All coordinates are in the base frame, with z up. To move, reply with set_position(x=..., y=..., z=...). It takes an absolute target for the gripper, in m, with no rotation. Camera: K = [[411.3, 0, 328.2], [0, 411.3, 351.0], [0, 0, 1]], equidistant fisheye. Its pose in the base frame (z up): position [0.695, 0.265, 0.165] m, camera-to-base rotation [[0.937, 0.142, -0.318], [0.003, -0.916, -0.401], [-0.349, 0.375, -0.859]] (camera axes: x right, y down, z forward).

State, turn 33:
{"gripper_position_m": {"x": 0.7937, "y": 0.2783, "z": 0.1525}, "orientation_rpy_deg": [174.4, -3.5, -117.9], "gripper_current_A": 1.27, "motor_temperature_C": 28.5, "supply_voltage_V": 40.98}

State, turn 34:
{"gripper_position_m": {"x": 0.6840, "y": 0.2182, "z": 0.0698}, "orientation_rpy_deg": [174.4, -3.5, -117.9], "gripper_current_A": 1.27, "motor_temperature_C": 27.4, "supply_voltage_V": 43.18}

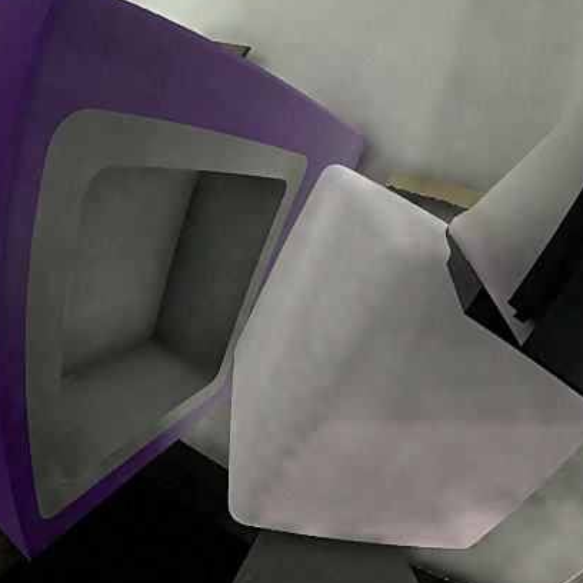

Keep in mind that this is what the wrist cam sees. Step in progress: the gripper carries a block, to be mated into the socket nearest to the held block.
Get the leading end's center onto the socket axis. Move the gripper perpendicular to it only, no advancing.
set_position(x=0.6804, y=0.2098, z=0.0778)

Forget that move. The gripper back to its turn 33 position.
set_position(x=0.7937, y=0.2783, z=0.1525)

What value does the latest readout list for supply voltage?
43.18 V
